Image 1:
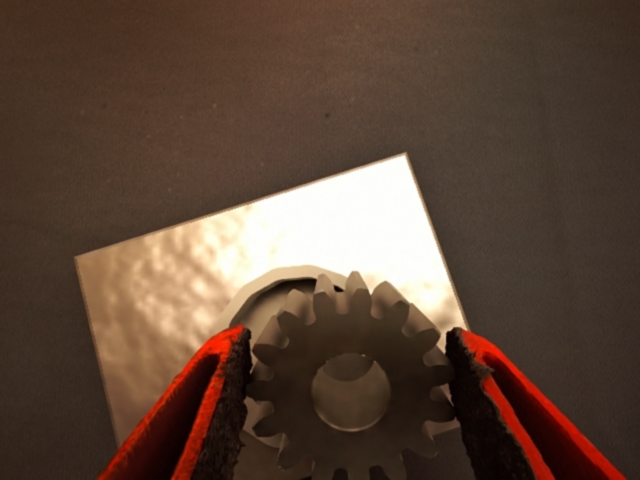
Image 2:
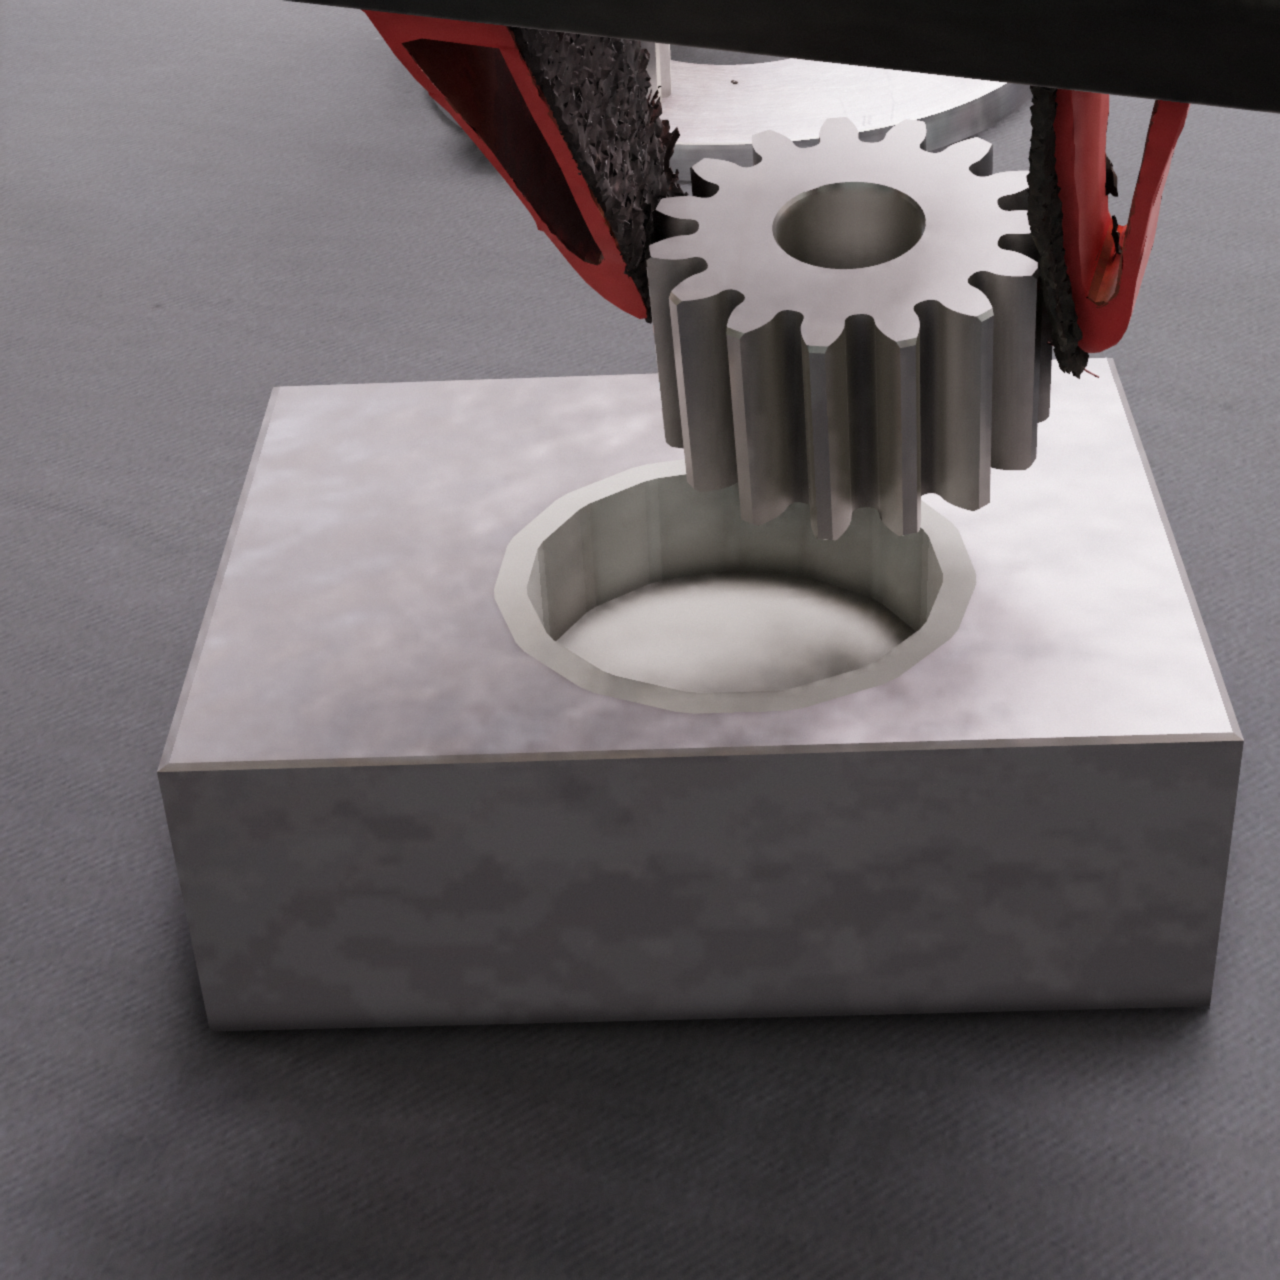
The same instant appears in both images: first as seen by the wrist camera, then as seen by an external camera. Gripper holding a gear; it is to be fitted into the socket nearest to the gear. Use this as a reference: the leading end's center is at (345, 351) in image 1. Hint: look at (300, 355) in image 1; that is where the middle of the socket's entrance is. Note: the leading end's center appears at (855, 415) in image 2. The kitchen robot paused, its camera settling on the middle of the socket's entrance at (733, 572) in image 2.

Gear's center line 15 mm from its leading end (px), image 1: (348, 373)
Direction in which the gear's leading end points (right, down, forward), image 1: [0.02, -0.05, 1.00]
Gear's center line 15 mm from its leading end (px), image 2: (851, 305)
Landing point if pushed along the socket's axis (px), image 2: (853, 570)
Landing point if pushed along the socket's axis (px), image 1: (344, 342)

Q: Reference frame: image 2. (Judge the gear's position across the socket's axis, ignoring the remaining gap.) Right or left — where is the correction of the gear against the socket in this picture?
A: Left

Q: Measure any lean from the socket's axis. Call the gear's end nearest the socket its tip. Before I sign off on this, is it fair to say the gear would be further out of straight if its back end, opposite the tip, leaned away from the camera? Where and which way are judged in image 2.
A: No

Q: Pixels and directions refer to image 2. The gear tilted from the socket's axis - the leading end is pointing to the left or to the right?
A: Right

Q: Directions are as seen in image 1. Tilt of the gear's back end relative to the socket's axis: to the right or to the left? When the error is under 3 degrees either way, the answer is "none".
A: none
